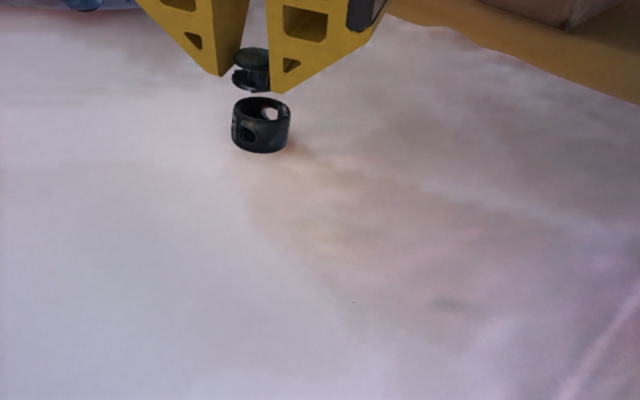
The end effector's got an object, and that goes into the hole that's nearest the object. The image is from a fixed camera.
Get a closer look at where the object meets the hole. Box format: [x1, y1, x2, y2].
[190, 10, 320, 140]
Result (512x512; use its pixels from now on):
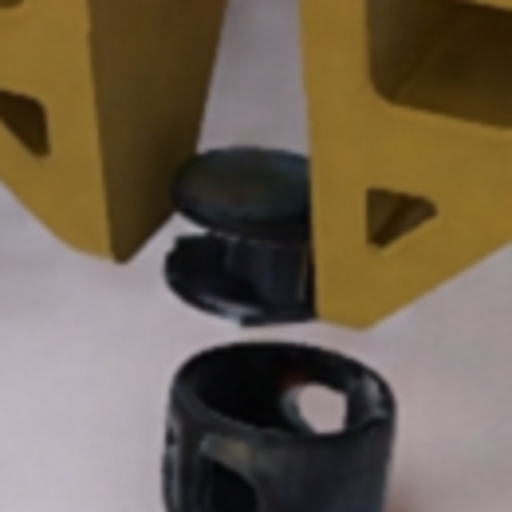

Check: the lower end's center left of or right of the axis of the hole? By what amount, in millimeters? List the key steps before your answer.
Lower end at (256,283), hole at (284,388)
Gap along the axis ≈ 6.3 mm
Pushed straight in, it lands at (249,364)
Its miss has a component of 37.8 px left
Scale that way ≈ 14.0 px/mm
Offset = 37.8 / 14.0 = 2.7 mm
Final answer: 2.7 mm left

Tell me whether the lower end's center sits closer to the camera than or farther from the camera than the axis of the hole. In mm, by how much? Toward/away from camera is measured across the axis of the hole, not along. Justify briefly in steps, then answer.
Lower end at (256,283), hole at (284,388)
Gap along the axis ≈ 6.3 mm
Pushed straight in, it lands at (249,364)
Its miss has a component of 20.1 px farther from the camera
Scale that way ≈ 6.19 px/mm
Offset = 20.1 / 6.19 = 3.2 mm
Final answer: 3.2 mm farther

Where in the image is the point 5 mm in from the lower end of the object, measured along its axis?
(261,218)

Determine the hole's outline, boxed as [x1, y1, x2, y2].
[190, 346, 378, 432]

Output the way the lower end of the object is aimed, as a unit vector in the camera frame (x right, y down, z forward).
[-0.13, 0.81, 0.57]

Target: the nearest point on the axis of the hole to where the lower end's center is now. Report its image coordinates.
(292,307)

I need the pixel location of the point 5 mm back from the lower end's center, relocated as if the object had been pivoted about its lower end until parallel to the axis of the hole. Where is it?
(261,218)

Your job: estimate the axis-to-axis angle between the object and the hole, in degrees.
1
